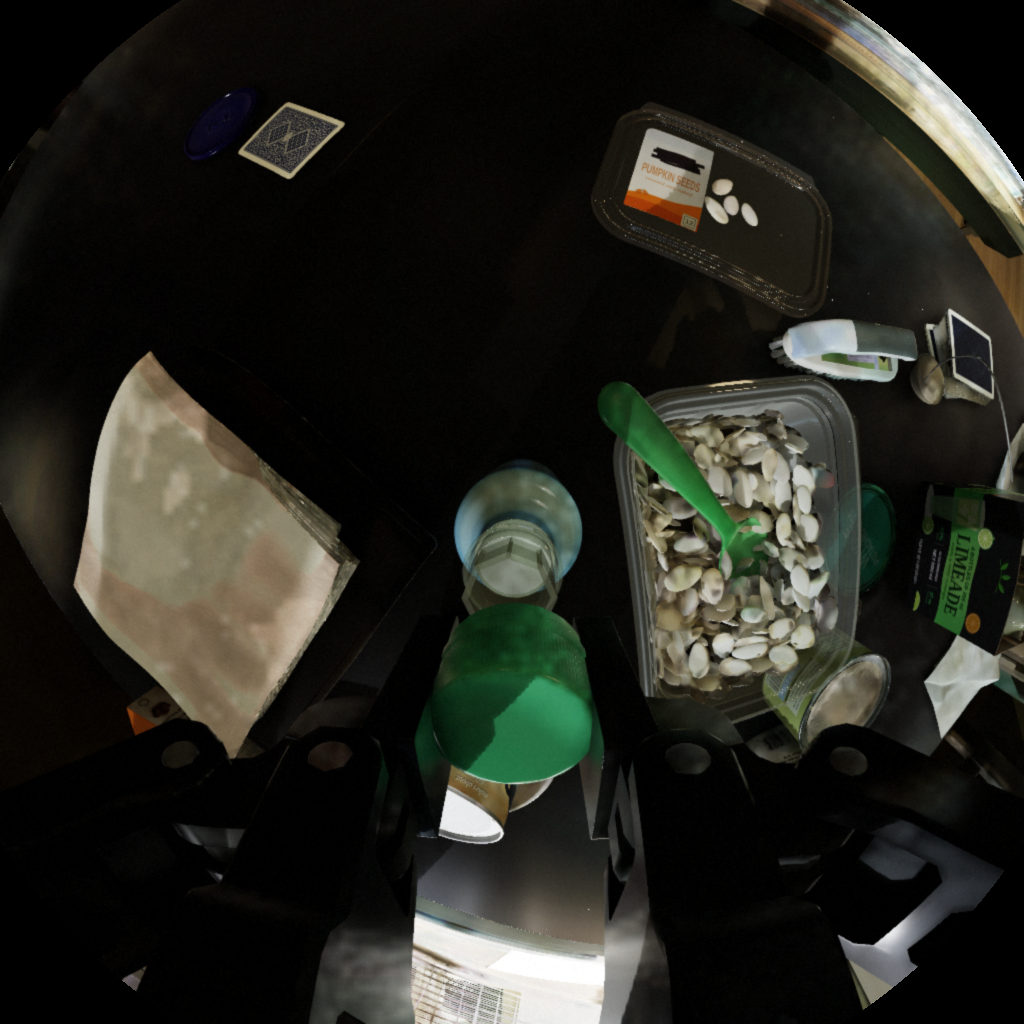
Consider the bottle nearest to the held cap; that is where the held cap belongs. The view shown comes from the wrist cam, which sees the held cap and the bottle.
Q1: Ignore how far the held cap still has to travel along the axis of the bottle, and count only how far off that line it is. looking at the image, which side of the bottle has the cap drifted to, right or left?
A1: right
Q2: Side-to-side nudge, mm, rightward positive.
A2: -2 mm
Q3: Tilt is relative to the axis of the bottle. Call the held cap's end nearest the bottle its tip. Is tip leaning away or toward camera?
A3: toward
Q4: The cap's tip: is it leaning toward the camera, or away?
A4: toward
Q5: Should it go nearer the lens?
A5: Yes
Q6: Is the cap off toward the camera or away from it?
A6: away
